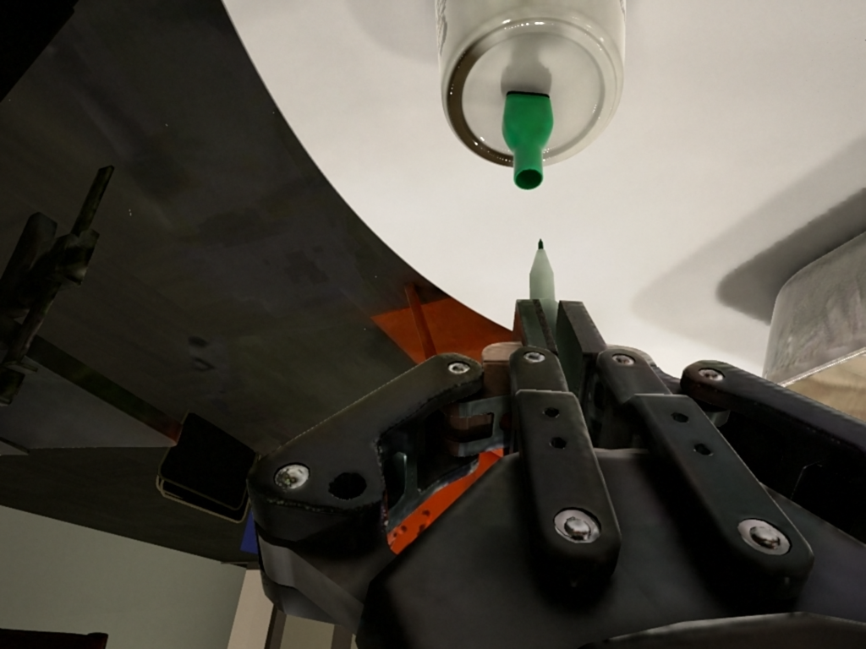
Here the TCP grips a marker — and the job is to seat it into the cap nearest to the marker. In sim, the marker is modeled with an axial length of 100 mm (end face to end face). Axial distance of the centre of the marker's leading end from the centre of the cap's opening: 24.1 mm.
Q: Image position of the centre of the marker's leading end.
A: (540, 237)
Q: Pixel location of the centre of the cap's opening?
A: (528, 179)
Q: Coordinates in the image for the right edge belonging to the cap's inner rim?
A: (541, 178)
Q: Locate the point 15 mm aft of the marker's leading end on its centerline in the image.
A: (541, 277)
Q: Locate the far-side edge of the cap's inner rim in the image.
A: (528, 189)
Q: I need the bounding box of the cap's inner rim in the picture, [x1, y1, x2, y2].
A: [515, 169, 541, 189]
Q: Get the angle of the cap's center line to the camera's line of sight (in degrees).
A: 42
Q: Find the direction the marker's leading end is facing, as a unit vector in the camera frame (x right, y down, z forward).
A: [0.03, -0.95, 0.32]
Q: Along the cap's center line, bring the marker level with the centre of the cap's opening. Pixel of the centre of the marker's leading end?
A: (538, 189)
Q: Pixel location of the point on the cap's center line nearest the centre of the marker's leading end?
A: (529, 227)
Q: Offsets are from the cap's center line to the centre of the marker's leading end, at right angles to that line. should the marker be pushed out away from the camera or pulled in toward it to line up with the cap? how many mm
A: pulled in toward the camera, 5.3 mm
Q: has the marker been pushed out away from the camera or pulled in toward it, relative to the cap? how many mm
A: pushed out away from the camera, 5.3 mm
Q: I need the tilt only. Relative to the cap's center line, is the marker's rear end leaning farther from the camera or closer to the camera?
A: Farther
